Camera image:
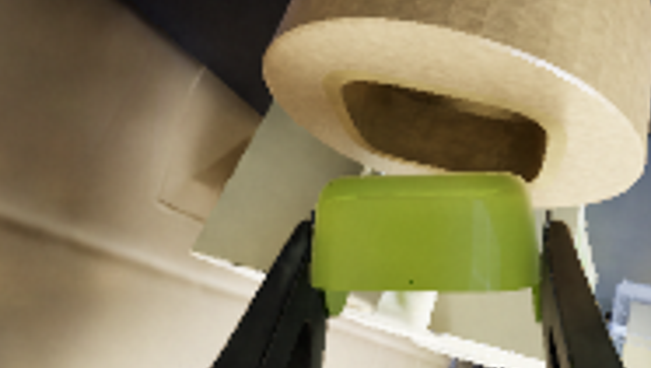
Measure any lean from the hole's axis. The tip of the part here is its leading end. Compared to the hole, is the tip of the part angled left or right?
Left.

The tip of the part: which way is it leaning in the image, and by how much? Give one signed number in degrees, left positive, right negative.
18°

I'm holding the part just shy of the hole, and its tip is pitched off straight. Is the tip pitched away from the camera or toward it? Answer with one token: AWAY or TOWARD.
TOWARD
